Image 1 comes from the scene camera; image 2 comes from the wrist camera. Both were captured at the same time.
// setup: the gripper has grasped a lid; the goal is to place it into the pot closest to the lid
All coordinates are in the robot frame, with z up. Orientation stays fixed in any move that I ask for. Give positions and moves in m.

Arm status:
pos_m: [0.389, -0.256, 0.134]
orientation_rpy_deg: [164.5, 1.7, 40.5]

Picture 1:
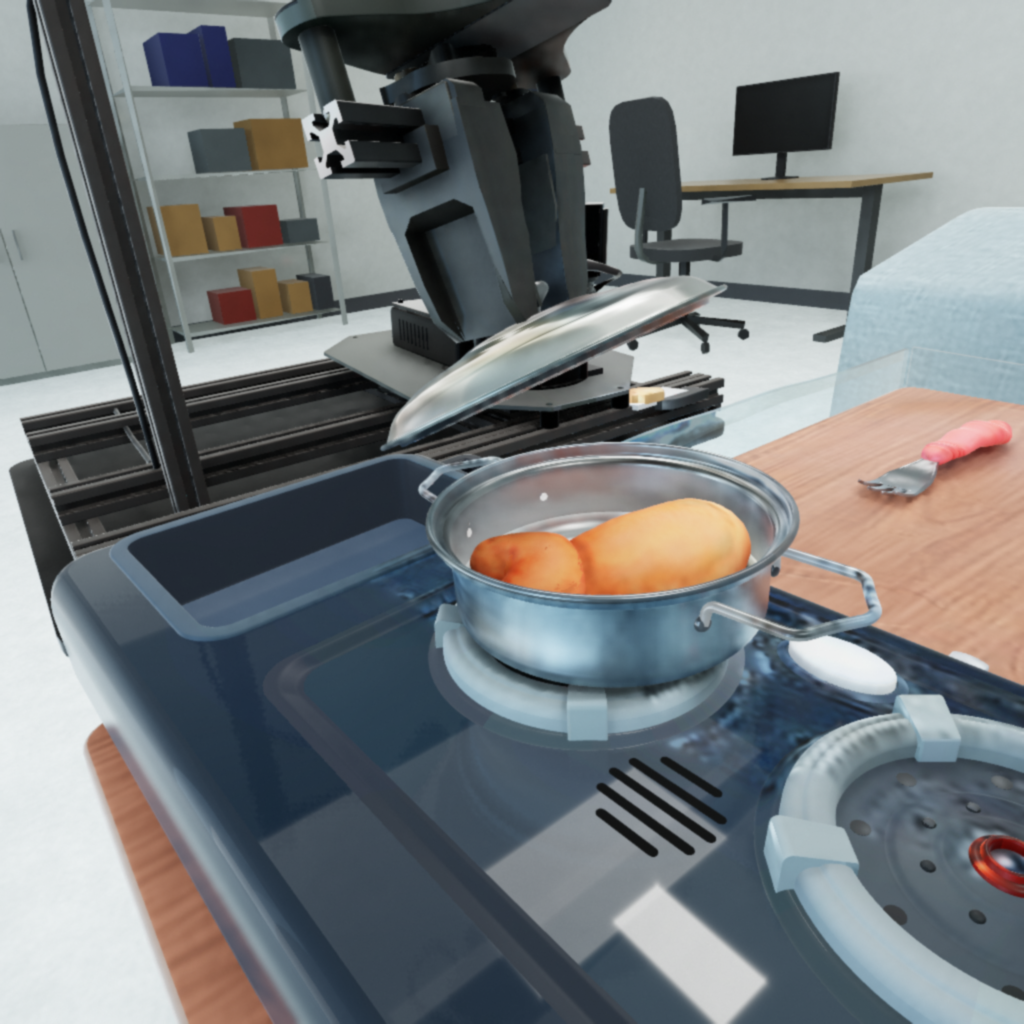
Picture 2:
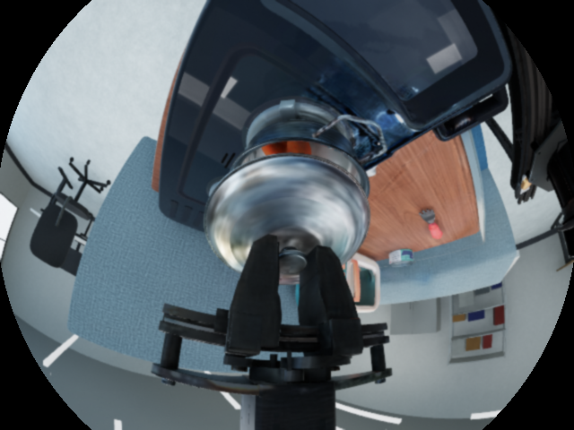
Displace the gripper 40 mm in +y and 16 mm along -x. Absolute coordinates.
[0.373, -0.216, 0.134]
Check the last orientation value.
[164.5, 1.7, 40.5]
